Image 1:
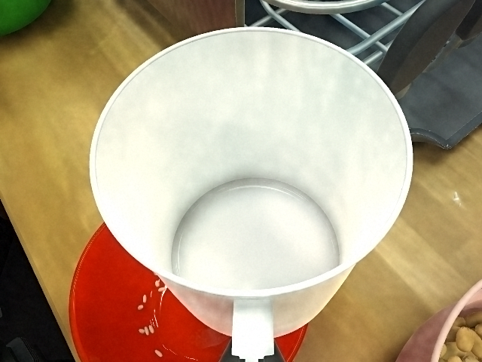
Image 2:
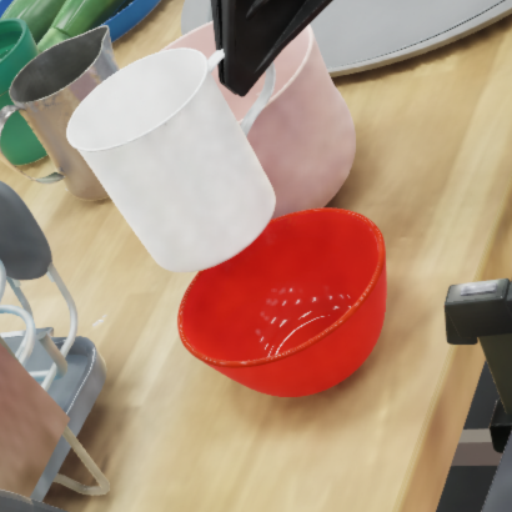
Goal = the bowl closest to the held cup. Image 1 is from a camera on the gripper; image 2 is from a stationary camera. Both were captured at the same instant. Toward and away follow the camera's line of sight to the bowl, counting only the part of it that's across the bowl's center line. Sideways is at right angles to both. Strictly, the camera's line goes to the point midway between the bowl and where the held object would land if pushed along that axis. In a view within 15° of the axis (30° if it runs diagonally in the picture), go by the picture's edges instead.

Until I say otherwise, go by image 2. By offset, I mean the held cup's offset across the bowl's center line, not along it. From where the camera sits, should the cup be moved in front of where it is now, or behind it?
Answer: in front

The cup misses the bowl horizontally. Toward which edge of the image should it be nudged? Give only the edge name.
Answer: right
